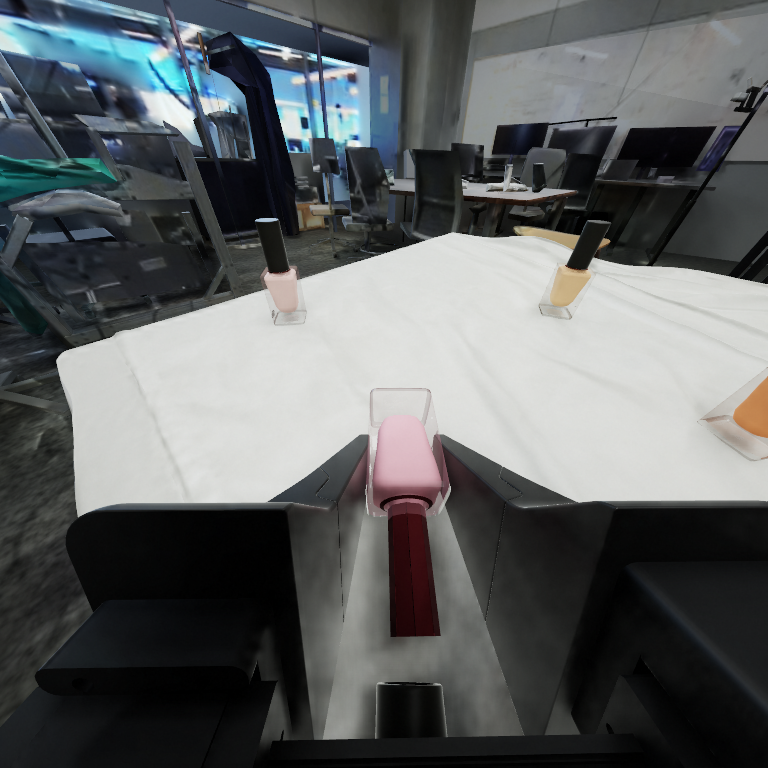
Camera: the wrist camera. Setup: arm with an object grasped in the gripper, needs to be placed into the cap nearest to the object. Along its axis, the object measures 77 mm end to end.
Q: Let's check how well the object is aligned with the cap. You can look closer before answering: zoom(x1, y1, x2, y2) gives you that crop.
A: zoom(300, 468, 600, 768)
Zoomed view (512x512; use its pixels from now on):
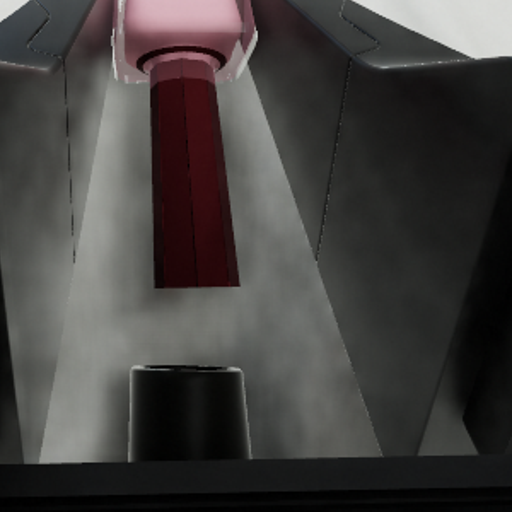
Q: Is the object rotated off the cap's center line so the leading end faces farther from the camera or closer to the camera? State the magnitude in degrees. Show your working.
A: If it were straight, the object would be seen about 93° from end-on
It's seen about 90° from end-on
Its back end leans 93 - 90 = 3° closer to the camera, so its leading end points farther from the camera
Answer: Farther, 3 degrees
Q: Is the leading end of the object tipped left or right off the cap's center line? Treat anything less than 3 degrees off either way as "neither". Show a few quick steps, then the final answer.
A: Leading end at [197, 287]
30 mm back along its center line: [181, 74]
If it were straight, that would be at [184, 77]
The difference has a component of 3.2 px left
At about 5.0 px/mm, that's 3.2 / 5.0 = 0.6 mm
Its back end leans asin(0.6 / 30) = 1° that way, so its leading end points right
Answer: neither
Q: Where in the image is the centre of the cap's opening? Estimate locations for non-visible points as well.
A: [186, 367]
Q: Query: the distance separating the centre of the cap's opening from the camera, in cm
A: 10.1 cm
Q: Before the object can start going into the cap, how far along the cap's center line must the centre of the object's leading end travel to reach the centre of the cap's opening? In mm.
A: 8.1 mm
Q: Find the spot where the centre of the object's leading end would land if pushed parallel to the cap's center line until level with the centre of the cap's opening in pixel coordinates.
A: [201, 371]
